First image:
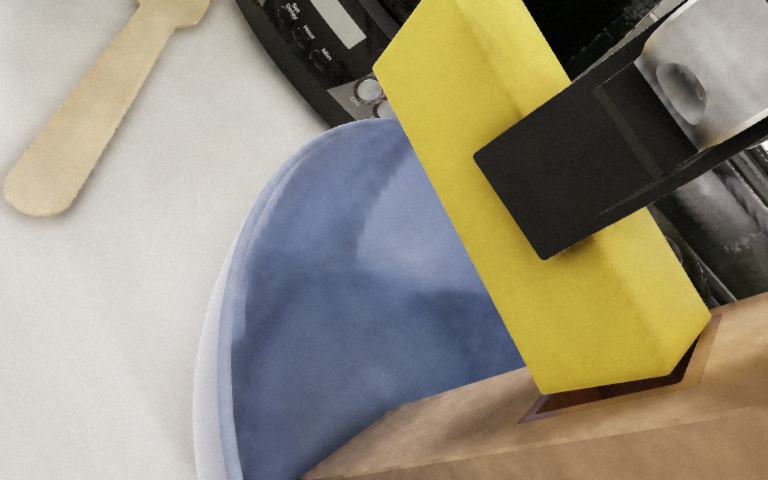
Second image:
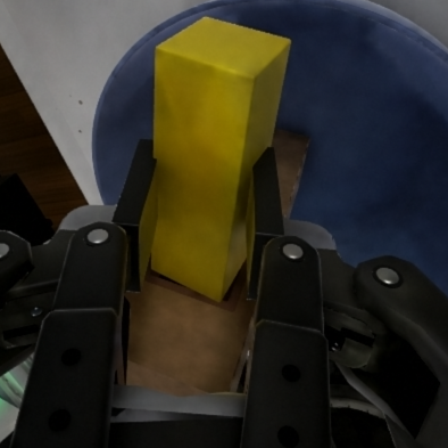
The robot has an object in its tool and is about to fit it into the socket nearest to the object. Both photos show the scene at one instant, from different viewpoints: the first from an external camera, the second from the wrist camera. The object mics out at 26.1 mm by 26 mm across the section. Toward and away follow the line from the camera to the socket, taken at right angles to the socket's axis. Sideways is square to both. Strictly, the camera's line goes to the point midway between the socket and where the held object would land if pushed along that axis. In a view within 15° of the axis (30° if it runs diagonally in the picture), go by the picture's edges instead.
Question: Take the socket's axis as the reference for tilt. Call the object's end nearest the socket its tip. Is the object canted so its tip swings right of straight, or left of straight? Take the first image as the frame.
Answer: Left
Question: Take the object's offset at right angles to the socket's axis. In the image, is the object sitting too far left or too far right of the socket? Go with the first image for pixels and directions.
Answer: Right
